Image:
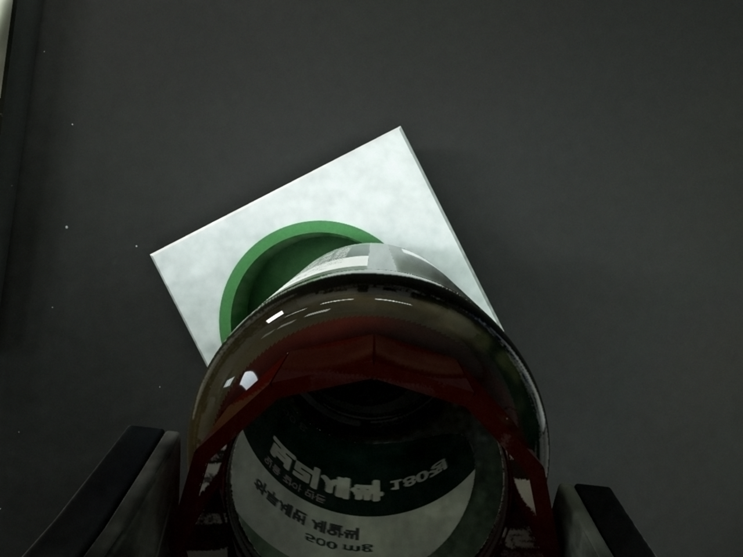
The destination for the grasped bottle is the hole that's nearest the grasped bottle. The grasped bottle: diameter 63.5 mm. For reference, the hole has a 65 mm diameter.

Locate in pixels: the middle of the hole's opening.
(319, 322)

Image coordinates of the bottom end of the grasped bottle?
(371, 336)

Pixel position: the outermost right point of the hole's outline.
(409, 322)

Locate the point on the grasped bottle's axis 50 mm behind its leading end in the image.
(369, 385)

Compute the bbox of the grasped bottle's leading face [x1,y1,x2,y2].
[281, 247, 461, 422]

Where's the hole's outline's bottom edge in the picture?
(320, 411)

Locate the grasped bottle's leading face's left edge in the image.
(281, 337)

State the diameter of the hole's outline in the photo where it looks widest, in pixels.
179 px

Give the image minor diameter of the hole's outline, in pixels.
177 px

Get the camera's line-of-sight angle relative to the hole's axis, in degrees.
9°

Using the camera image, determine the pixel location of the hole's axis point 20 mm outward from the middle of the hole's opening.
(312, 328)

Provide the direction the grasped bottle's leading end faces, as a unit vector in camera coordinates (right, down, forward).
[0.01, -0.13, 0.99]

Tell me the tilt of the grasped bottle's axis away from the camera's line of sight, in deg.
14°

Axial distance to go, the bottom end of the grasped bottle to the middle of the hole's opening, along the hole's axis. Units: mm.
Can't tell exactly from nearly end-on: about 8 to 29 mm. A side view would settle it.

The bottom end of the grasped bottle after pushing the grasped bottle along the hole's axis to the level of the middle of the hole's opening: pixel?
(372, 331)

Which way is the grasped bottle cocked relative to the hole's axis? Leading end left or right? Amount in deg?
left, 1°

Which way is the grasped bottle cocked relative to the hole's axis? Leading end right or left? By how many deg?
left, 1°

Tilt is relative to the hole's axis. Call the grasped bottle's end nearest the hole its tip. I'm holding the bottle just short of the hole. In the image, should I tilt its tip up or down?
Down

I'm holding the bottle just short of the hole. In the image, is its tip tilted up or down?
Up

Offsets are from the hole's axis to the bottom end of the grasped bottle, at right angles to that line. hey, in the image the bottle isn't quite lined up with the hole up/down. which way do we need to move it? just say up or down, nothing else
up

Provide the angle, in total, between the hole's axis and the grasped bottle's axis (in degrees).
6°
